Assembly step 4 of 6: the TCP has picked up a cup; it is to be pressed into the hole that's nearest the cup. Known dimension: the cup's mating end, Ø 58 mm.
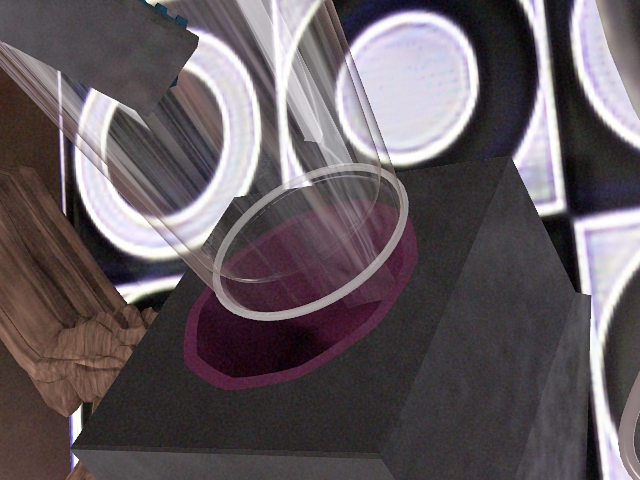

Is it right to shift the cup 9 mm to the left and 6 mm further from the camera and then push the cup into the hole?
Not yet. Swing the cup's rear end 4 degrees further from the camera, pivoting on its leading end. Then make that move, and push it straight in.
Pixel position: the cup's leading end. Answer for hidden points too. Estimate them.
[309, 240]
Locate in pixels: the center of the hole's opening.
[296, 288]
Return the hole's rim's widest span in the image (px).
235 px
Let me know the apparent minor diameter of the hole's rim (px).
125 px
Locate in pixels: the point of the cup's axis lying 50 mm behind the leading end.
[209, 77]
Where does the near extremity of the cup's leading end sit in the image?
[347, 296]
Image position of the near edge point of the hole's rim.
[333, 348]
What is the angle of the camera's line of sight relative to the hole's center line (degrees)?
58 degrees
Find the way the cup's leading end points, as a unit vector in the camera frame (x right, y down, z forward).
[0.43, 0.70, 0.58]
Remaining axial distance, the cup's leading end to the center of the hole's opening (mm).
13 mm
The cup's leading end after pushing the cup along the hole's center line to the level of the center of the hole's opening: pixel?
[334, 279]
